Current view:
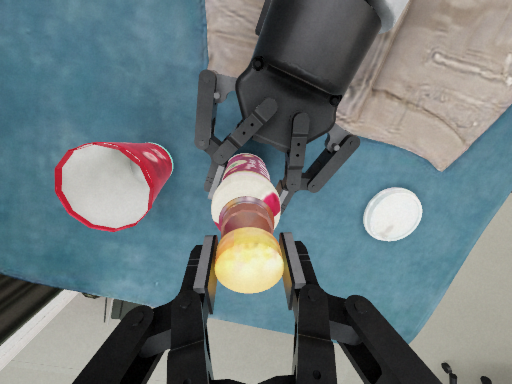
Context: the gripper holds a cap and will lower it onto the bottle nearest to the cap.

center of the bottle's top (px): (247, 234)
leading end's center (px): (248, 251)
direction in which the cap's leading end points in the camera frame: [-0.05, -0.43, 0.90]
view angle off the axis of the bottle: 28.3°
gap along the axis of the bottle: 4.4 mm
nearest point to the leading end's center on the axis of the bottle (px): (247, 237)
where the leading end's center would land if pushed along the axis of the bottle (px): (248, 247)

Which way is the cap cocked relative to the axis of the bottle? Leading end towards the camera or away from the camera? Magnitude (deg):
towards, 8.2°

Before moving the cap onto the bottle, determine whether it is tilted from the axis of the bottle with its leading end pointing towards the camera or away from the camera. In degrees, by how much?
towards, 8.2°

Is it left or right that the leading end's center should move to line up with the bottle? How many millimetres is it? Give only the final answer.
left, 0.1 mm

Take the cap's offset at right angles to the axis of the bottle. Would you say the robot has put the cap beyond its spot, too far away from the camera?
Yes

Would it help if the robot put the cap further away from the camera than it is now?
No

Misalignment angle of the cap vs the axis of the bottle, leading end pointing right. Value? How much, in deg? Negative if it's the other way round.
0.7

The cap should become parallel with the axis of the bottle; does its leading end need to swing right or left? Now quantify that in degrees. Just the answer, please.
left, 0.7°
